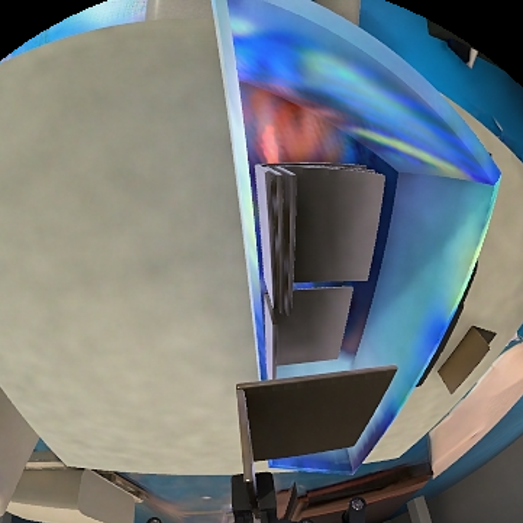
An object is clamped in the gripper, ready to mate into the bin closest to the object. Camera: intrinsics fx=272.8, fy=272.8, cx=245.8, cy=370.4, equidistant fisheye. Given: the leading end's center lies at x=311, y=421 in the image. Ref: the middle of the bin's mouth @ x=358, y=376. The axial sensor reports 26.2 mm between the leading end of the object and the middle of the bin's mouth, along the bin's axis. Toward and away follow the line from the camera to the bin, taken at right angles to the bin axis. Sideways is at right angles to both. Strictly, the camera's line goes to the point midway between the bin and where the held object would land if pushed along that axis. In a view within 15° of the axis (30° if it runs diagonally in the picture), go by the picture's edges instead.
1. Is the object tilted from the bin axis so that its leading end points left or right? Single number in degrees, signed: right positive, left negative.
+0.8
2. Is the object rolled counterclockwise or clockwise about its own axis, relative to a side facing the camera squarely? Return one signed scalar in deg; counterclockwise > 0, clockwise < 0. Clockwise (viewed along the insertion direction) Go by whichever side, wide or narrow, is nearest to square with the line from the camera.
-13.8
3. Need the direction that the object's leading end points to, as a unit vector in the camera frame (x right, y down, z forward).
[-0.09, -0.76, 0.64]
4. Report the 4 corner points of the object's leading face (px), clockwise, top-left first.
x=235, y=382, x=396, y=363, x=353, y=442, x=248, y=458
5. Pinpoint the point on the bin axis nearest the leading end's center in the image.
x=373, y=411
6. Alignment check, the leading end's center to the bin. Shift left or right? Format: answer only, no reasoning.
Right
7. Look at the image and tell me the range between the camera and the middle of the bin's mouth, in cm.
16.9 cm
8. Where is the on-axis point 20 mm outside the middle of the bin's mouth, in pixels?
x=370, y=402
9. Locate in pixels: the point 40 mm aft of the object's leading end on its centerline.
x=327, y=495
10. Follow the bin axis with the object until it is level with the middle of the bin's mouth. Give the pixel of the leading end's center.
x=300, y=382
